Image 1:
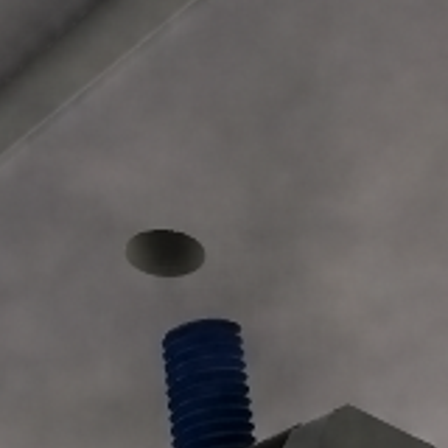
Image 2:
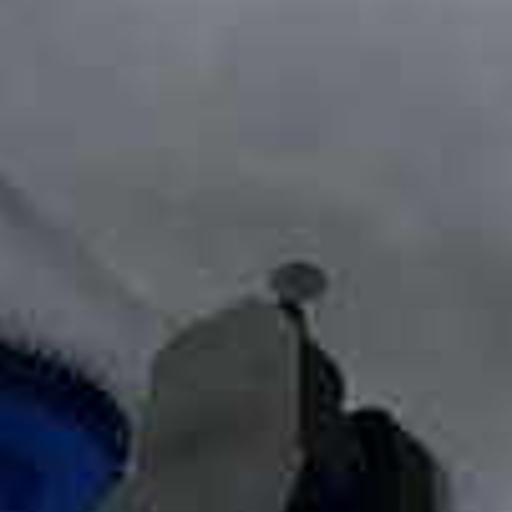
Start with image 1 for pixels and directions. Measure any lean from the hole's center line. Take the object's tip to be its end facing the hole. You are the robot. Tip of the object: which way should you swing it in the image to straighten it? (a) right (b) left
a
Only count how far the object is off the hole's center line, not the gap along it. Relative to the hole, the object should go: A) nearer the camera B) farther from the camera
B
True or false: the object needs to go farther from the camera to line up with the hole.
True
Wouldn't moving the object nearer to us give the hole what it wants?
No
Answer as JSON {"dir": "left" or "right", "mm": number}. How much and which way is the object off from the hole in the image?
{"dir": "right", "mm": 5}
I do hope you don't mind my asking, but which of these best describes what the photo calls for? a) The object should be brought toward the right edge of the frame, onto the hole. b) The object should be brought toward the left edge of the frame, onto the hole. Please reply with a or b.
b
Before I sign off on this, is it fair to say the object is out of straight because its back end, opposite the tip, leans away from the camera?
Yes
